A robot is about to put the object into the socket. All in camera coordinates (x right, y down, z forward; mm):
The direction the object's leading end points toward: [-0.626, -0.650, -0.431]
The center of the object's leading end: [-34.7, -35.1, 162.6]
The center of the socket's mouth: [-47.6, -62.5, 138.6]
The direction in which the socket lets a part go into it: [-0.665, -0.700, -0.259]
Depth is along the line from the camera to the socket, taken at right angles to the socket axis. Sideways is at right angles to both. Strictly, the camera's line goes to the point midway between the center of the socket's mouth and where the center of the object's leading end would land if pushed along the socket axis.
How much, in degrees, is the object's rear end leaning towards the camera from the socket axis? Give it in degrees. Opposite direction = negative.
-11
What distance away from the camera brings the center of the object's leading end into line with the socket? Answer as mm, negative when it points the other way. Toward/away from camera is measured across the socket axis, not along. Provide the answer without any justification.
-15.5
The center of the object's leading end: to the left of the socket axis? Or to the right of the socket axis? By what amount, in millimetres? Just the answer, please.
left, 9.9 mm
